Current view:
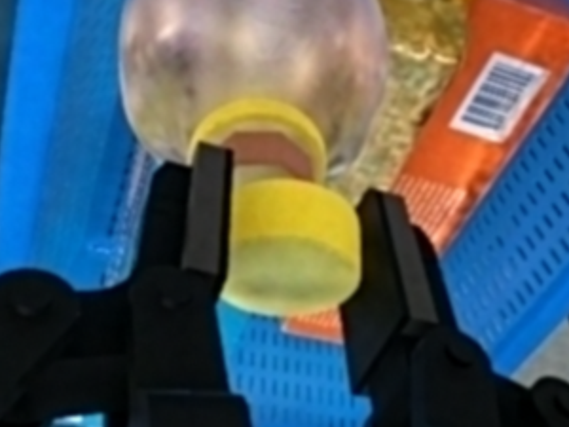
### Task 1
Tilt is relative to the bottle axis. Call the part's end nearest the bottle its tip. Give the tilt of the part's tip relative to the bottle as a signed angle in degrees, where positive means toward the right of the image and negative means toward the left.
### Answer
+5°
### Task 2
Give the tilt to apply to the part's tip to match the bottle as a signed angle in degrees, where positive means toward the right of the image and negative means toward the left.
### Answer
-5°
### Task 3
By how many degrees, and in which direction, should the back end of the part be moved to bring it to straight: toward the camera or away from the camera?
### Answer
13°, toward the camera
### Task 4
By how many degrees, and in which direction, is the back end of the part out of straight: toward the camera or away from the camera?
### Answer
13°, away from the camera
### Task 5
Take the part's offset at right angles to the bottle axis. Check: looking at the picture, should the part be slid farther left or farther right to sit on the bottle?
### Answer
Farther left
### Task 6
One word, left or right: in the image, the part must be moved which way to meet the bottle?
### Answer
left
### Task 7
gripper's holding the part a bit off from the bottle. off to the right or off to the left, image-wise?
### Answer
to the right
